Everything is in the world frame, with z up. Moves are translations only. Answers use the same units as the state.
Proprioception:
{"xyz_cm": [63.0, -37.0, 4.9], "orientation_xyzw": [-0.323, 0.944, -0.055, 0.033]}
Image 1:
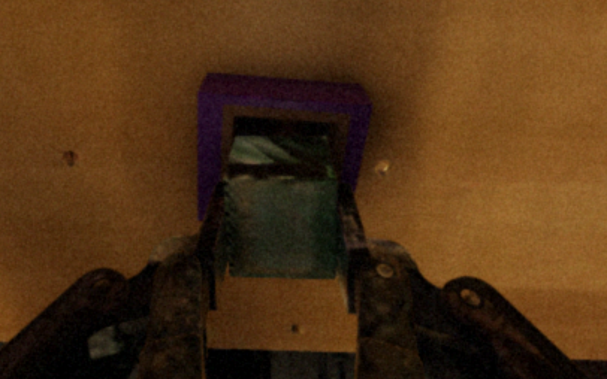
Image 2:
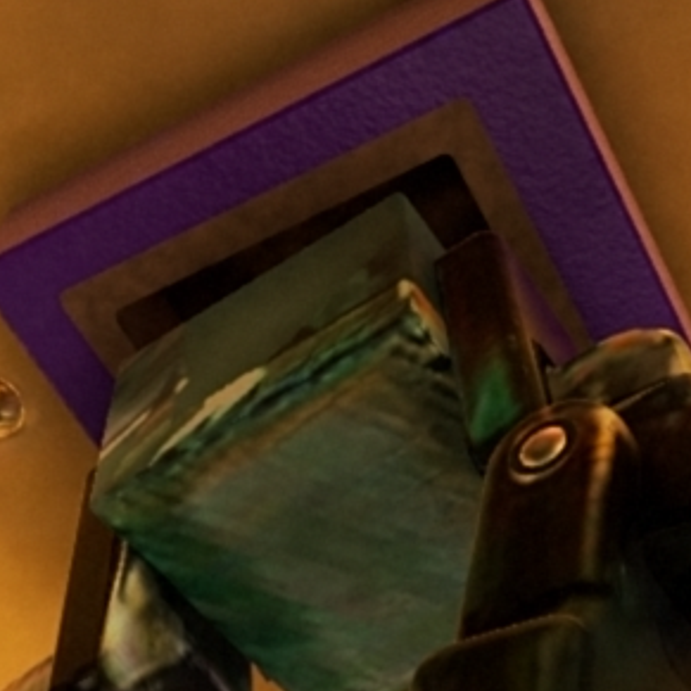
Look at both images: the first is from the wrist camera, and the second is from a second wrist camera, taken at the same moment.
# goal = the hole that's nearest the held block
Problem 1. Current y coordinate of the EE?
-37.0
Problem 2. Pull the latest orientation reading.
[-0.323, 0.944, -0.055, 0.033]
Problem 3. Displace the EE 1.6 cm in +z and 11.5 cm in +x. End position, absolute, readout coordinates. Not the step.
[74.5, -37.0, 6.5]
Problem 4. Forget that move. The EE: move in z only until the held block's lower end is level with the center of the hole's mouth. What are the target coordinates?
[63.0, -37.0, 4.4]
